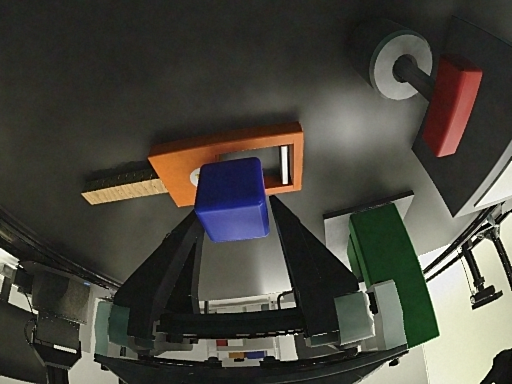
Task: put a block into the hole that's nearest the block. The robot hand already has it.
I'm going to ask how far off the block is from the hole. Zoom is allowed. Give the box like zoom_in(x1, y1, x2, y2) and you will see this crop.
zoom_in(120, 80, 370, 330)
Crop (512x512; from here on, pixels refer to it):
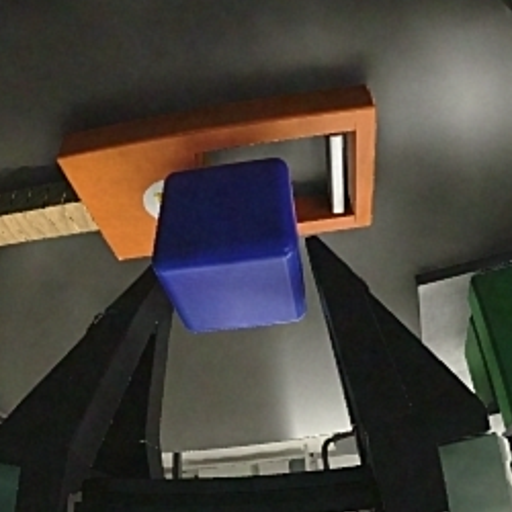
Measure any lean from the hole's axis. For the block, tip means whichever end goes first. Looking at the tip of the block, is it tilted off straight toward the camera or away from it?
Away
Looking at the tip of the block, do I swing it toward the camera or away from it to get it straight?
Toward
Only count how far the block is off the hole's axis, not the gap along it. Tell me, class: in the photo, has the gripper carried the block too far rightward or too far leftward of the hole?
It has carried it too far leftward.
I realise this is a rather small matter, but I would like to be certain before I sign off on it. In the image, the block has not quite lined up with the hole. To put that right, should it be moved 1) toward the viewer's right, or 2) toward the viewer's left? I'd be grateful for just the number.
1
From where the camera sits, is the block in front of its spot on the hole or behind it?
in front
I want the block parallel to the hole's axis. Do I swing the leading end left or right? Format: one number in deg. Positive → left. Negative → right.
1
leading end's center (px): (234, 202)
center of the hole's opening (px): (281, 186)
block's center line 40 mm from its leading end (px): (234, 296)
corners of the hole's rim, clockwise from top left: (193, 154), (355, 130), (354, 215), (220, 233)
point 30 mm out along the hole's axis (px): (289, 253)
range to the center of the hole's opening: 17.4 cm
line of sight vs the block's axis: 44°
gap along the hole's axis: 8.9 mm
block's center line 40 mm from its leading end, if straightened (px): (237, 302)
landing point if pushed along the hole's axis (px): (233, 184)
